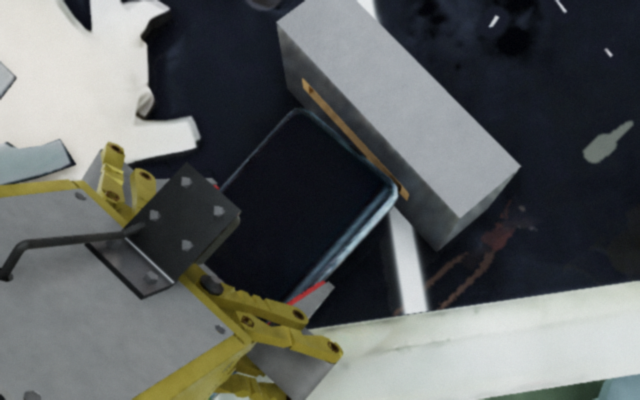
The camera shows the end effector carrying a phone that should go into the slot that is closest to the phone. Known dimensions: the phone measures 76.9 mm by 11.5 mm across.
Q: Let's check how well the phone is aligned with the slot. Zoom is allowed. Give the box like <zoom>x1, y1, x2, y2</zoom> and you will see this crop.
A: <zoom>130, 0, 480, 350</zoom>
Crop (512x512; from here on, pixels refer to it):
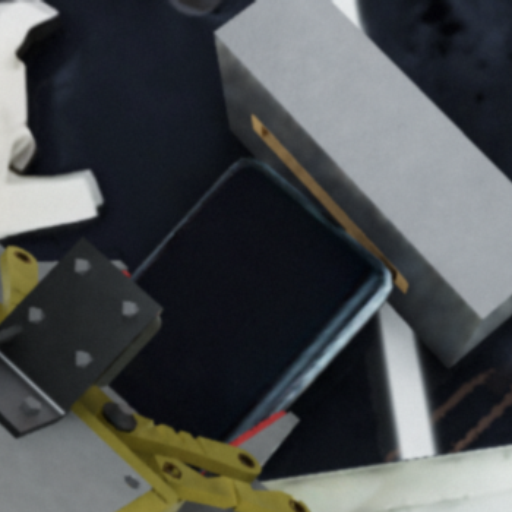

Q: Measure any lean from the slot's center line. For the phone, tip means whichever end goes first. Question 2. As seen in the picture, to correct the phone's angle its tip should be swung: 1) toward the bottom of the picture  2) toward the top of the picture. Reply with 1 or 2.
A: 1

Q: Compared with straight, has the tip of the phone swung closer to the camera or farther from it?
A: closer

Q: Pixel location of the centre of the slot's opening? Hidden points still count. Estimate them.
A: (327, 202)

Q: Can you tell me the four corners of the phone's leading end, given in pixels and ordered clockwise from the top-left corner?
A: (254, 153), (394, 269), (393, 276), (257, 163)

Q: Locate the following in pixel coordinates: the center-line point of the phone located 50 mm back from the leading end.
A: (233, 313)

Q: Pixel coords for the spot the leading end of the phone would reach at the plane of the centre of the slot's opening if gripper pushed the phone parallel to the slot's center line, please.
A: (333, 207)

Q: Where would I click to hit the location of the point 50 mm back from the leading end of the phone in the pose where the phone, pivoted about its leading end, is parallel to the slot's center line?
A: (219, 297)

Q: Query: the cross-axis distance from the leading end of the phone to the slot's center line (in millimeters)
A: 3.4 mm

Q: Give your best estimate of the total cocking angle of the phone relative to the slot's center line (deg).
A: 9°
